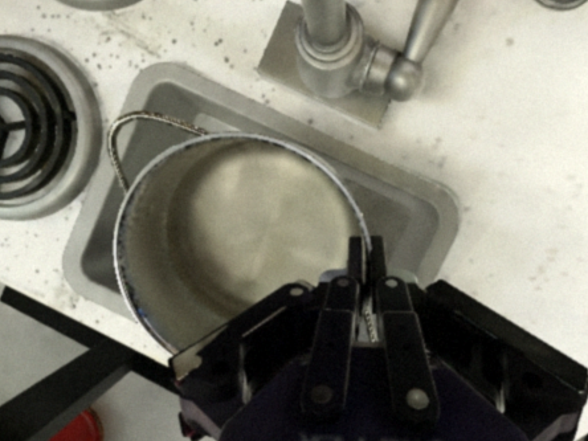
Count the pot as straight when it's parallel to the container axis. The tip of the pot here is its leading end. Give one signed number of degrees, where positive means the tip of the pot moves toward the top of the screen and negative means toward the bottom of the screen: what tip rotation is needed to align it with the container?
-8.5
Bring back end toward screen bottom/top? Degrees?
Toward screen top, 8.5°
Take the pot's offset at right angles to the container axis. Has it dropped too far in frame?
No
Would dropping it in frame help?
Yes
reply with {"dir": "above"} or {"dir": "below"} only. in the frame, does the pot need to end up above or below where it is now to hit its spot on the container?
{"dir": "below"}
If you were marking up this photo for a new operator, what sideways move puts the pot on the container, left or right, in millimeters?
Left, 18.1 mm
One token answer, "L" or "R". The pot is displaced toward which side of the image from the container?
R
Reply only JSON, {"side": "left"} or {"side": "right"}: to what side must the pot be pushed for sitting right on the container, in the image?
{"side": "left"}
